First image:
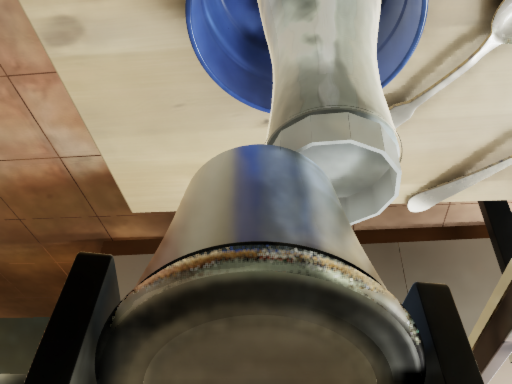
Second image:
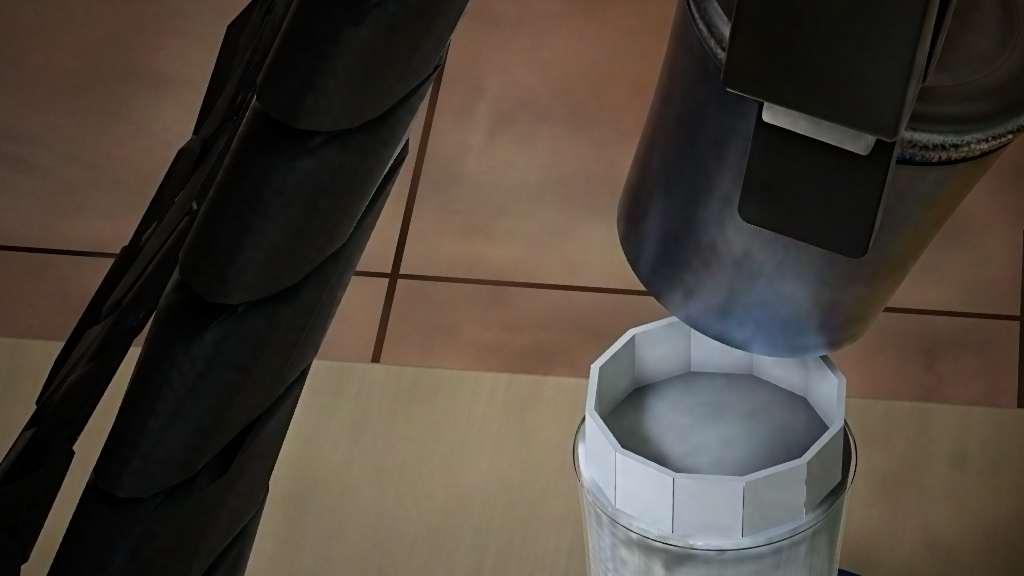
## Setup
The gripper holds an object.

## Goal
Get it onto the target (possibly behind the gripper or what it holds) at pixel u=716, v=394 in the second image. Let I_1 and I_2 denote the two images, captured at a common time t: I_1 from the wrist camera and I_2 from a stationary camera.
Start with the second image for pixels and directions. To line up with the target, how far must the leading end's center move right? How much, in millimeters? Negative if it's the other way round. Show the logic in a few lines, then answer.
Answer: Leading end at (751, 250), target at (716, 394)
Gap along the axis ≈ 12.6 mm
Pushed straight on, it lands at (749, 308)
Its miss has a component of 30.3 px right
Scale that way ≈ 5.96 px/mm
Offset = 30.3 / 5.96 = 5.1 mm
Answer: -5.1
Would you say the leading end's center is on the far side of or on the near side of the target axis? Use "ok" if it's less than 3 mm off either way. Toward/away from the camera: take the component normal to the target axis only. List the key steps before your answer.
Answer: The second image: leading end at (751, 250), target at (716, 394)
The first image: leading end at (260, 214), target at (332, 188)
Let g be the gap along the axis, d the offset away from the second image's camera, and s the offset to the right in the second image
s ≈ 5.1 mm
In the second image it looks 24.4 mm out along the axis: 0.76 g + 0.65 d = 24.4
In the first image it looks -22.8 mm across the axis (right is positive): -1.0 d - 0.01 s = -22.8
Solving: g = 12.6 mm, d = 22.7 mm
Answer: far side
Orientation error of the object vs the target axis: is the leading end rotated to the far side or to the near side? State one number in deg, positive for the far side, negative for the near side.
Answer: 6
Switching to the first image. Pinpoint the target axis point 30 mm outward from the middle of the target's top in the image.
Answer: (338, 267)
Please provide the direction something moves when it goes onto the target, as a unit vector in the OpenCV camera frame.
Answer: [0.05, -0.76, 0.64]
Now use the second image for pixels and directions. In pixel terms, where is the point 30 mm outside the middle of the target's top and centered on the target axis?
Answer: (720, 254)
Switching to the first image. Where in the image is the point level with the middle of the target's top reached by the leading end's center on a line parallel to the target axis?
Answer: (261, 183)
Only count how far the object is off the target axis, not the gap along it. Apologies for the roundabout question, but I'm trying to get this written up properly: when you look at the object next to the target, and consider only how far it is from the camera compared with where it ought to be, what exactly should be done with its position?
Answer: Move it farther from the camera
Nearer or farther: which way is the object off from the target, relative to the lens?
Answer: Nearer
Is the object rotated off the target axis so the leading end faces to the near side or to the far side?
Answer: far side
